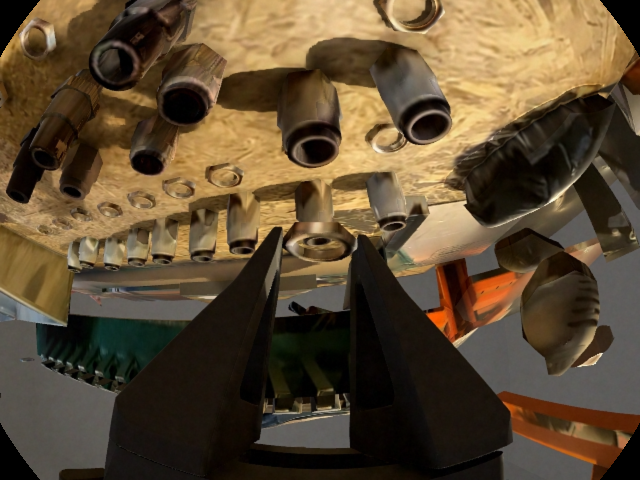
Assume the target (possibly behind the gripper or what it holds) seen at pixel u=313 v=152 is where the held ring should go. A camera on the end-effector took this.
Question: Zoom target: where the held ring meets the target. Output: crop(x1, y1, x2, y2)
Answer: crop(230, 100, 400, 270)
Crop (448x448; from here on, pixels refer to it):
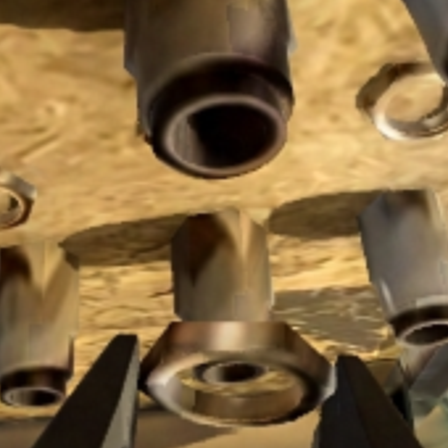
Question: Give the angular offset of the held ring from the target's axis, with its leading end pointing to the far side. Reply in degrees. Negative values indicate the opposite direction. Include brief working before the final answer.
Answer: Leading end at (235, 368)
10 mm back along its center line: (231, 433)
If it were straight, that would be at (242, 436)
The difference has a component of 2.4 px to the near side
At about 1.84 px/mm, that's 2.4 / 1.84 = 1.3 mm
Its back end leans asin(1.3 / 10) = 7° that way, so its leading end points to the far side
Final answer: 7
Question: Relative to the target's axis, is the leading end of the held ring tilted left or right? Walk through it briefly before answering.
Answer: Leading end at (235, 368)
10 mm back along its center line: (231, 433)
If it were straight, that would be at (242, 436)
The difference has a component of 10.4 px left
At about 7.29 px/mm, that's 10.4 / 7.29 = 1.4 mm
Its back end leans asin(1.4 / 10) = 8° that way, so its leading end points right
Final answer: Right
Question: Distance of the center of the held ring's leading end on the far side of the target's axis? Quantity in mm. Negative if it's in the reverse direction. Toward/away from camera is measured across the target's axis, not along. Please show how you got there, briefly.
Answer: Leading end at (235, 368), target at (219, 139)
Gap along the axis ≈ 34.2 mm
Pushed straight on, it lands at (216, 174)
Its miss has a component of 35.3 px to the far side
Scale that way ≈ 3.83 px/mm
Offset = 35.3 / 3.83 = 9.2 mm
Final answer: 9.2
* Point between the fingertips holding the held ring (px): (234, 373)
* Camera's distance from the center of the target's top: 10.5 cm
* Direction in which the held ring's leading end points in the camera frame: [0.05, -0.89, 0.46]
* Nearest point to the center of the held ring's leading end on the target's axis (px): (241, 343)
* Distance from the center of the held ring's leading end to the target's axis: 9.3 mm
